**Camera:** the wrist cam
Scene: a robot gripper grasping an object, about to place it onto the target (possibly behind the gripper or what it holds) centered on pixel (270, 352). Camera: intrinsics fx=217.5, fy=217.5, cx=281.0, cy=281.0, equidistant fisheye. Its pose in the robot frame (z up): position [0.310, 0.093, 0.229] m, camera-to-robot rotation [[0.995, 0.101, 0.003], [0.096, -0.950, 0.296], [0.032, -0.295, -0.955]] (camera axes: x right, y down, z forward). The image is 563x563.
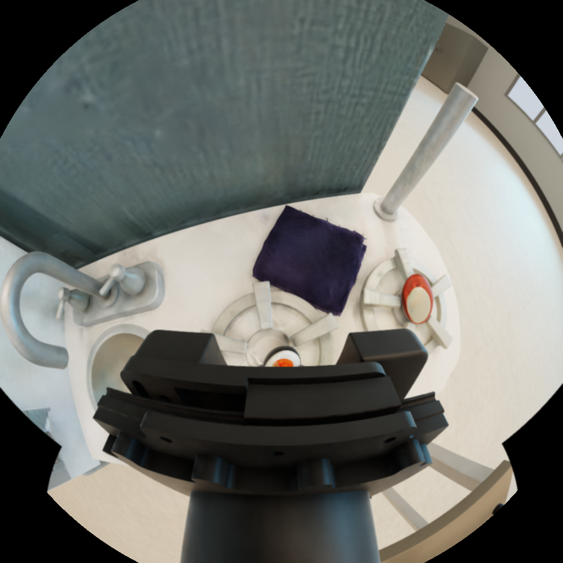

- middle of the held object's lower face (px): (280, 363)
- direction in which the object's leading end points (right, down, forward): [-0.09, 0.16, 0.98]
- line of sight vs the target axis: 2 degrees
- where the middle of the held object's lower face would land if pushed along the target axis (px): (279, 361)
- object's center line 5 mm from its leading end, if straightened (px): (280, 364)
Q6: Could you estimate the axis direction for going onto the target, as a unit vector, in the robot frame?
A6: [0.00, 0.00, -1.00]
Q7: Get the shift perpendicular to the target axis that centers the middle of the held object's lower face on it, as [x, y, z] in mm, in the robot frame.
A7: [-10.2, 7.8, 0.0]
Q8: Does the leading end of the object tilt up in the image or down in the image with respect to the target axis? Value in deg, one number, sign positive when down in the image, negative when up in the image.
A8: -8
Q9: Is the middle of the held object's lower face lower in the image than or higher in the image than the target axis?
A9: lower
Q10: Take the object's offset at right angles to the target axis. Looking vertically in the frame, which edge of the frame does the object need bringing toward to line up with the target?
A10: The top edge
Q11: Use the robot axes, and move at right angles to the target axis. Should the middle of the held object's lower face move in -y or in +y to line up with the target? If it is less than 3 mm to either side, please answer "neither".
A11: +y
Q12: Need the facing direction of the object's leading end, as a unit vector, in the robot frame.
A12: [-0.07, 0.13, -0.99]
